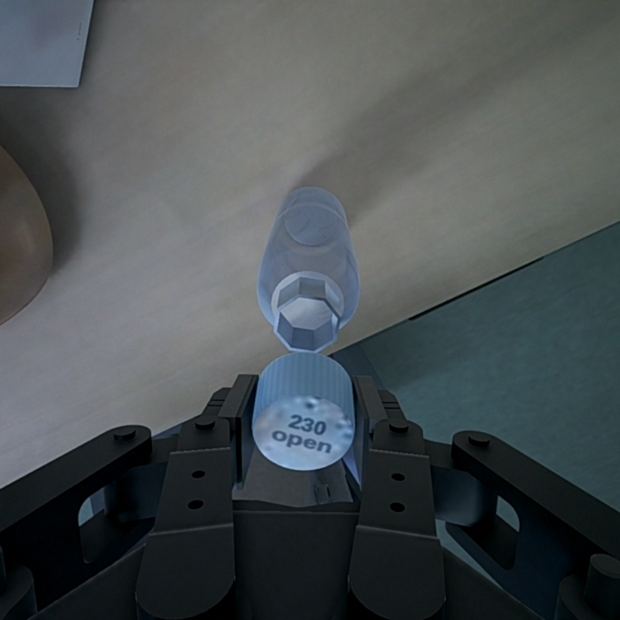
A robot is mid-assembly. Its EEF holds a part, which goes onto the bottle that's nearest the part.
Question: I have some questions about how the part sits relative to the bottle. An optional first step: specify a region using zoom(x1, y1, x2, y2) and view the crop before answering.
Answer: zoom(200, 220, 400, 420)
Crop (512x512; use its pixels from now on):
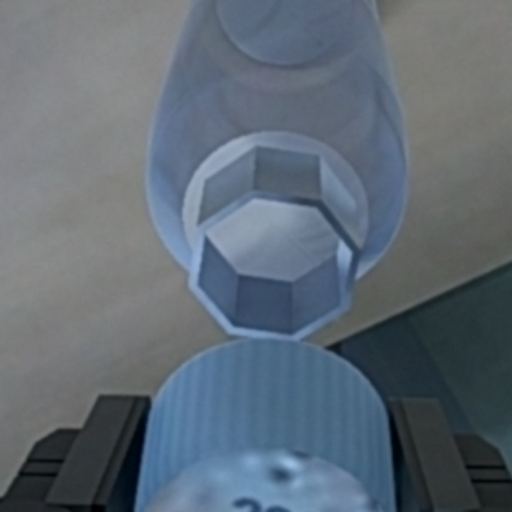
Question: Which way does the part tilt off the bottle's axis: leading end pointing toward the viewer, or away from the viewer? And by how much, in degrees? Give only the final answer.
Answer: toward, 1.3 degrees
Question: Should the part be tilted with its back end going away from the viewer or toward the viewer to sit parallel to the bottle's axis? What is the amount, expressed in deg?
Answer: toward, 1.3 degrees
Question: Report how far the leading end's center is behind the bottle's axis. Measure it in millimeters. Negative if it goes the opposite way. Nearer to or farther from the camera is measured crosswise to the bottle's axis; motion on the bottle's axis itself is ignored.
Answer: 10
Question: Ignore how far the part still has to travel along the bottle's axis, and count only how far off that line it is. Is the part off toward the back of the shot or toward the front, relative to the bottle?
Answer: Toward the back
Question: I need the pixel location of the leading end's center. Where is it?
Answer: (268, 435)
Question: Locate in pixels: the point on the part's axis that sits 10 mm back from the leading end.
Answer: (266, 482)
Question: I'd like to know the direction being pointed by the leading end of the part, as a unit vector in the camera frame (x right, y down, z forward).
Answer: [0.01, -0.46, 0.89]
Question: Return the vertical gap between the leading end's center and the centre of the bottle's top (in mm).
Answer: 31 mm
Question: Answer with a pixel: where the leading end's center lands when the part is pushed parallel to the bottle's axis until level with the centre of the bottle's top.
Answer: (272, 320)
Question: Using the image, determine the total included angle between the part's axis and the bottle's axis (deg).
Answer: 1.3 degrees
